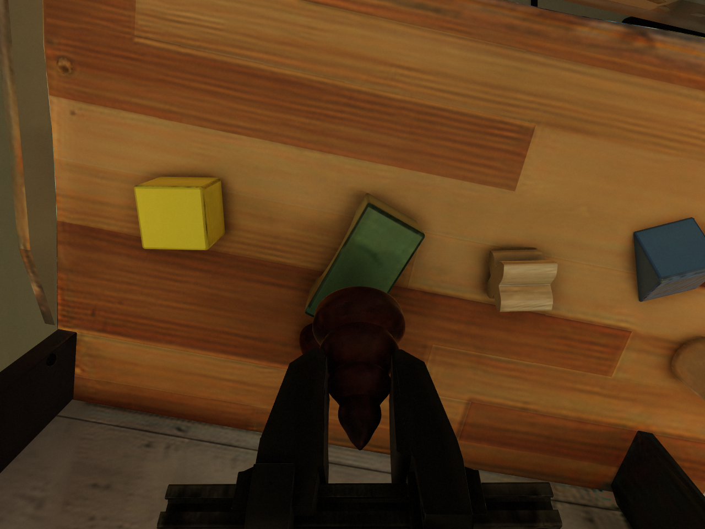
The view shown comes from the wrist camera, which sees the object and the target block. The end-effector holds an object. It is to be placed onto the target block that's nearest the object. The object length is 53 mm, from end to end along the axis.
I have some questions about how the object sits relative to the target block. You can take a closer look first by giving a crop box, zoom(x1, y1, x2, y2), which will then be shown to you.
zoom(200, 99, 630, 529)
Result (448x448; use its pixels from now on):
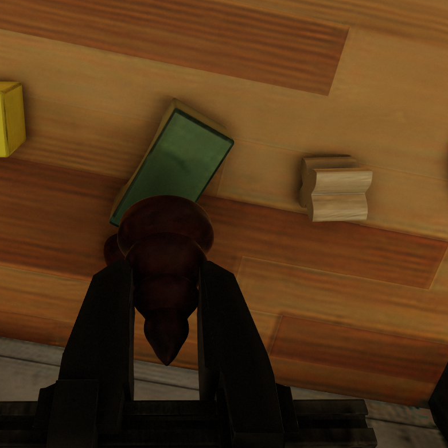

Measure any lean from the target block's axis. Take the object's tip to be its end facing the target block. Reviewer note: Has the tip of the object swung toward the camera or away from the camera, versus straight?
The tip has swung 24° toward the camera.

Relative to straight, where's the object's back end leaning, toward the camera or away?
It's leaning away from the camera.

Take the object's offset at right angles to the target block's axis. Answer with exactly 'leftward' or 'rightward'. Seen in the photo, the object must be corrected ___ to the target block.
rightward
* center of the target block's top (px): (169, 184)
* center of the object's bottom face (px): (165, 221)
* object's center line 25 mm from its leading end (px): (165, 280)
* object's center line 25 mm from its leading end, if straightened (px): (165, 255)
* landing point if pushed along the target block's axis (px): (164, 183)
